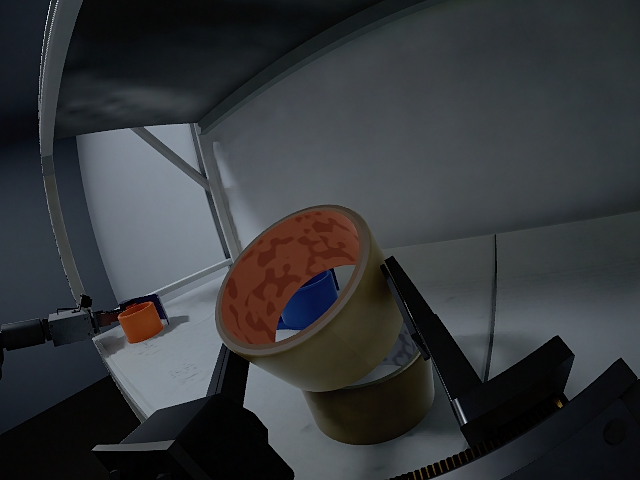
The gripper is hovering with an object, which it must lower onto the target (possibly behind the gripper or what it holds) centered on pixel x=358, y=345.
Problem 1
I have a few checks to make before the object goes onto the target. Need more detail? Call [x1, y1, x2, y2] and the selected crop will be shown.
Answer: [180, 140, 520, 480]
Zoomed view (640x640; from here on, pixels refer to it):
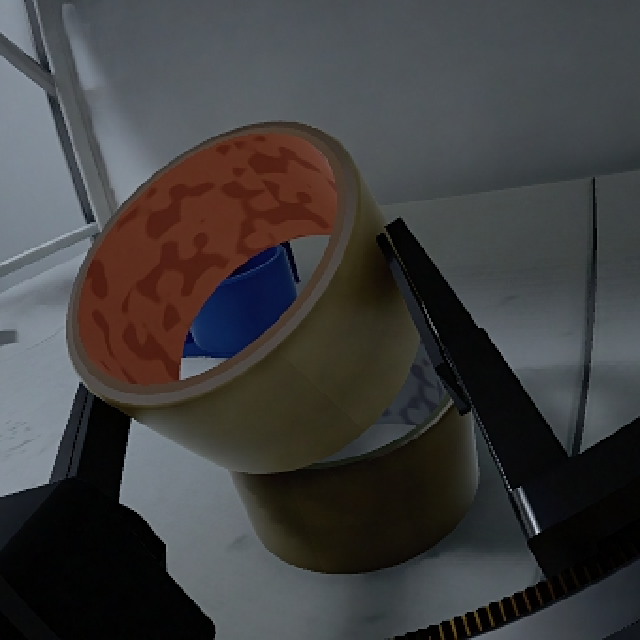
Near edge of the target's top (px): (363, 465)

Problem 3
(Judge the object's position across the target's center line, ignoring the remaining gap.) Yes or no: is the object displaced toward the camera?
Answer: Yes

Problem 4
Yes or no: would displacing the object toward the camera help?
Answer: No
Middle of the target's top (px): (335, 386)
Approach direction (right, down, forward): [0.27, 0.95, 0.15]

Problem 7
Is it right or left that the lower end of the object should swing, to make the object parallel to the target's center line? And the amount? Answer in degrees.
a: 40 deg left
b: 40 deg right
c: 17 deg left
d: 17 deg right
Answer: c

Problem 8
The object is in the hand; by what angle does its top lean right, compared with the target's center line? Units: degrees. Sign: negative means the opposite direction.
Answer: -17

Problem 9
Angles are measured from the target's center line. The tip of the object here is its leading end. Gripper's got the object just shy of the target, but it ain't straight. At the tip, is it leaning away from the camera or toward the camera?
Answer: Away

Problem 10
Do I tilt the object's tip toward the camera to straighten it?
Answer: Yes.
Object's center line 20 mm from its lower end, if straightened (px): (264, 275)
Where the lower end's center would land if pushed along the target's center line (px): (303, 402)
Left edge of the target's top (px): (209, 419)
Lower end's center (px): (282, 335)
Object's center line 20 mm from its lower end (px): (248, 301)
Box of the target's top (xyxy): [211, 322, 466, 475]
